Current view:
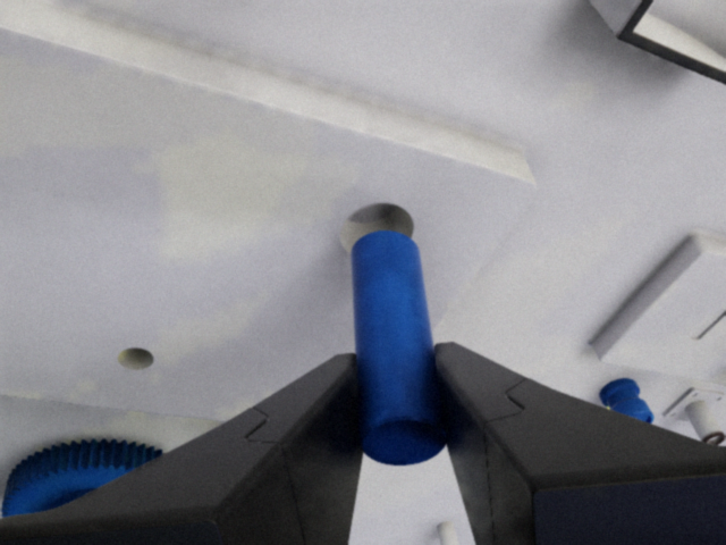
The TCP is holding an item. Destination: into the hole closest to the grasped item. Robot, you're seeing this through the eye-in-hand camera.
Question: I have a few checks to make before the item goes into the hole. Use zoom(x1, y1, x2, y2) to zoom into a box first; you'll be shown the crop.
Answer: zoom(260, 170, 590, 500)
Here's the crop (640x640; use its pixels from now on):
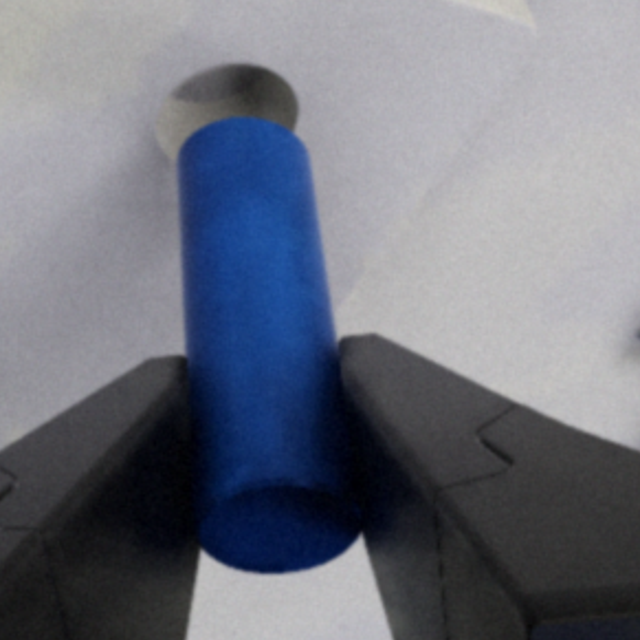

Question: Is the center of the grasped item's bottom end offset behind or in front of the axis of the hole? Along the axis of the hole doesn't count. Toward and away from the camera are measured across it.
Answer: In front

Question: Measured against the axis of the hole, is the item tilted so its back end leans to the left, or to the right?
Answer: Left
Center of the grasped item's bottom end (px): (243, 163)
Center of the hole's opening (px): (227, 120)
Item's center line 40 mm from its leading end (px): (269, 449)
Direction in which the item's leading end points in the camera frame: [-0.04, -0.70, 0.71]
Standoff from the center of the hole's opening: 10 mm
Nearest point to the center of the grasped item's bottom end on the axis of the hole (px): (241, 175)
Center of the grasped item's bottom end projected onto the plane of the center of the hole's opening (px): (229, 108)
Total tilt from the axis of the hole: 6 degrees
